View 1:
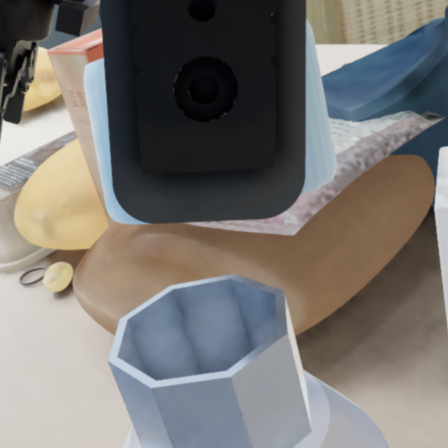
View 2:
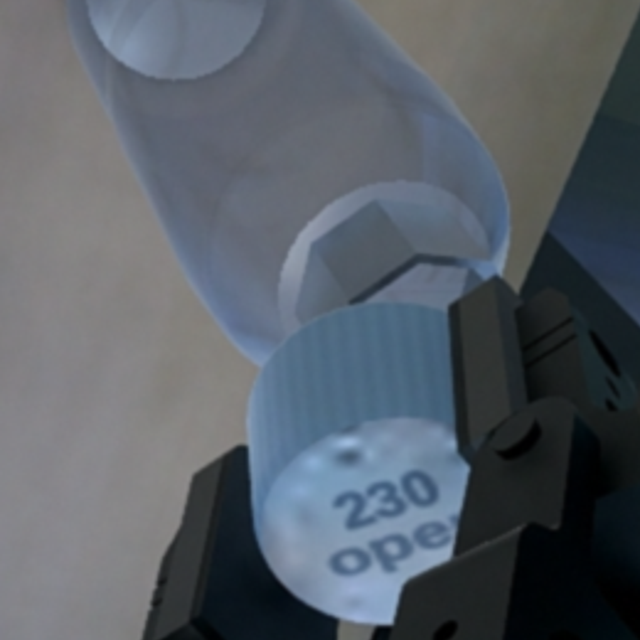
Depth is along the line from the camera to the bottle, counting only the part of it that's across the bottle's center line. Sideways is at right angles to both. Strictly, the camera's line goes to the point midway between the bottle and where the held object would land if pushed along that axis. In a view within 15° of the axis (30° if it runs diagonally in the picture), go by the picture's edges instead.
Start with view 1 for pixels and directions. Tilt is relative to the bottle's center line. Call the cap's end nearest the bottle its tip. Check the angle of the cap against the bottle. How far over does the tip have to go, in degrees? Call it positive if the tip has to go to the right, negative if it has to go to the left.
+5°
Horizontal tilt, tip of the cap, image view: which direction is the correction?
Right
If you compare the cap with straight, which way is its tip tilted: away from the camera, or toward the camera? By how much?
Toward the camera, 14 degrees
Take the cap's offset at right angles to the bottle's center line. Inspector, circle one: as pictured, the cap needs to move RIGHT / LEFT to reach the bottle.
Left
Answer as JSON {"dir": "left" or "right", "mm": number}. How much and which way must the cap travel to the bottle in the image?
{"dir": "left", "mm": 8.7}
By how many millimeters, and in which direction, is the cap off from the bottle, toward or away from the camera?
8.2 mm away from the camera
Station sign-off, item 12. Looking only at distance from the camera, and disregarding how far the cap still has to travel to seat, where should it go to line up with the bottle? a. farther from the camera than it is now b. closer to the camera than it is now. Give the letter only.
b
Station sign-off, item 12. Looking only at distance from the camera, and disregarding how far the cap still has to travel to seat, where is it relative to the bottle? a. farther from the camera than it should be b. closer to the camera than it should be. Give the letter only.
a
